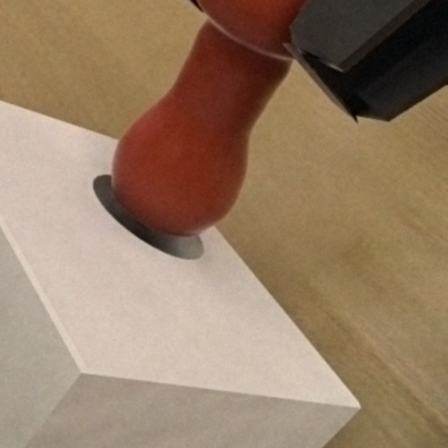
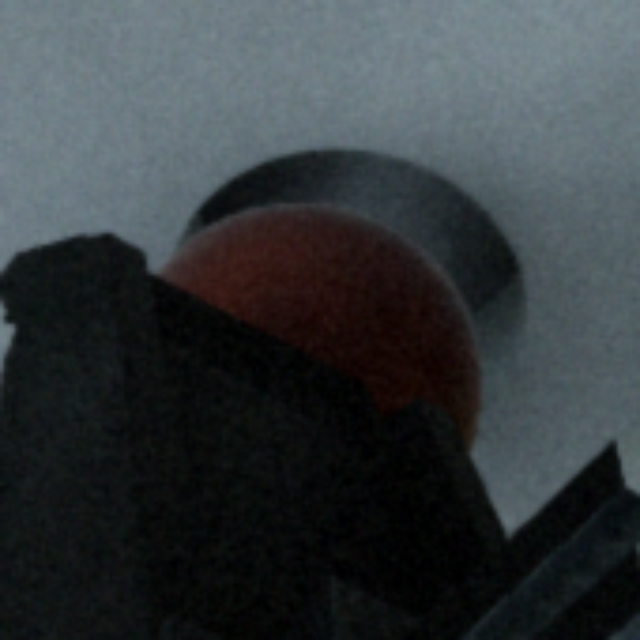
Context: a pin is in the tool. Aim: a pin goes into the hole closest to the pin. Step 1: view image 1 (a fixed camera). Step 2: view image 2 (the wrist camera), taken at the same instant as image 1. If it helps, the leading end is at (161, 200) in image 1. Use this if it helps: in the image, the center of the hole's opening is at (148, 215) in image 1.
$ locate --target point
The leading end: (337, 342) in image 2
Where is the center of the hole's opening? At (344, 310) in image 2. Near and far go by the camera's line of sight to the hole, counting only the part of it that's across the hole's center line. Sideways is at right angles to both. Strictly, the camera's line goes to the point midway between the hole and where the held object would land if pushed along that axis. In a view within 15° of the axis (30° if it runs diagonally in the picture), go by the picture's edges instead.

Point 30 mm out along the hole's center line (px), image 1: (237, 94)
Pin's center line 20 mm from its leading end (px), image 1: (204, 121)
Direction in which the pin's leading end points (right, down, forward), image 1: [-0.30, 0.72, 0.62]
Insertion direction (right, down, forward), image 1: [-0.49, 0.76, 0.42]
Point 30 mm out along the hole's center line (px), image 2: (298, 546)
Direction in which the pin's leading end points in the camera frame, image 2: [0.43, -0.43, 0.79]
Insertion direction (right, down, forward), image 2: [0.19, -0.56, 0.81]
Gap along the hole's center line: 4.3 mm
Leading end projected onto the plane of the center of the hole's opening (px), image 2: (343, 311)
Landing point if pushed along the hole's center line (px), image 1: (149, 216)
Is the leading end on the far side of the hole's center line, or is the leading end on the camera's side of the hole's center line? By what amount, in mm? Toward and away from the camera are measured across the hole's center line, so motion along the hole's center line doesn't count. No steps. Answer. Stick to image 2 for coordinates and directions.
Far side, 0.2 mm
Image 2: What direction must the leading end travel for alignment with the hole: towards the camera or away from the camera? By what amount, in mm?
Towards, 0.2 mm
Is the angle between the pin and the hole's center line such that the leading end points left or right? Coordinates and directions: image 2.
Right
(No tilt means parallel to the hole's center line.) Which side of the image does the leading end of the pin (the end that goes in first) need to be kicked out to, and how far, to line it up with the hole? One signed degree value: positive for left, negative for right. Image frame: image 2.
15°
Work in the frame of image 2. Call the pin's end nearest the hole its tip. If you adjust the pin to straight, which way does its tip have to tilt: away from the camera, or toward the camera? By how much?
Toward the camera, 4 degrees
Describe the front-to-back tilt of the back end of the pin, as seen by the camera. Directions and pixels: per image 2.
Leaning toward the camera
